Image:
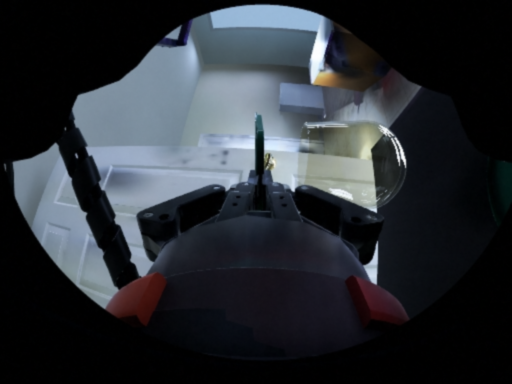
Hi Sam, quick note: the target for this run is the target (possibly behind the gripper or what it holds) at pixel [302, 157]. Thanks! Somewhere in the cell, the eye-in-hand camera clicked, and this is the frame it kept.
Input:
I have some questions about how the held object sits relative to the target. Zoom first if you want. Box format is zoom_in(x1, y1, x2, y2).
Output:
zoom_in(200, 90, 360, 250)
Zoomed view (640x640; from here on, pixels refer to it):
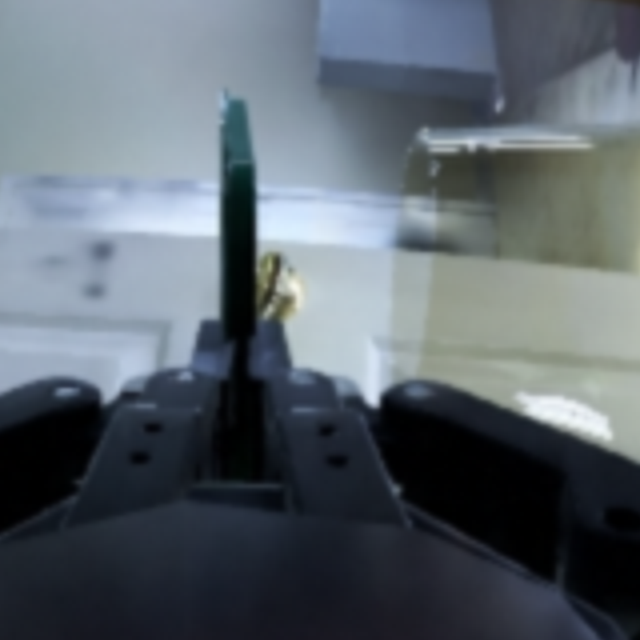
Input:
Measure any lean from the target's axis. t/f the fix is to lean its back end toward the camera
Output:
false
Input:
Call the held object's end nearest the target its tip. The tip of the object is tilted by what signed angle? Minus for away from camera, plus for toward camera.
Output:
-4°
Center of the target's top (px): x=409, y=269
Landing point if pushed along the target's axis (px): x=410, y=310
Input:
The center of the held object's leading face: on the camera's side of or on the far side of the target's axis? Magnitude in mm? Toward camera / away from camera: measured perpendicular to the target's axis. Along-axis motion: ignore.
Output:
Hard to tell from this view: probably between 18 mm to the camera's side and 11 mm to the far side. A closer look or another angle would help.
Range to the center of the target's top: 22.3 cm
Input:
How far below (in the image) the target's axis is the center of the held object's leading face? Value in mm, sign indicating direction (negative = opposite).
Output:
10
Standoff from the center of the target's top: 39 mm
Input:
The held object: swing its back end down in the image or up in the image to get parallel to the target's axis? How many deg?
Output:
4° up
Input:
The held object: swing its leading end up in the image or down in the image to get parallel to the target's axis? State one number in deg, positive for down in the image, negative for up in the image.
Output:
4
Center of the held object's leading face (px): x=248, y=298
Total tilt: 6°
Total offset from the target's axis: 12 mm
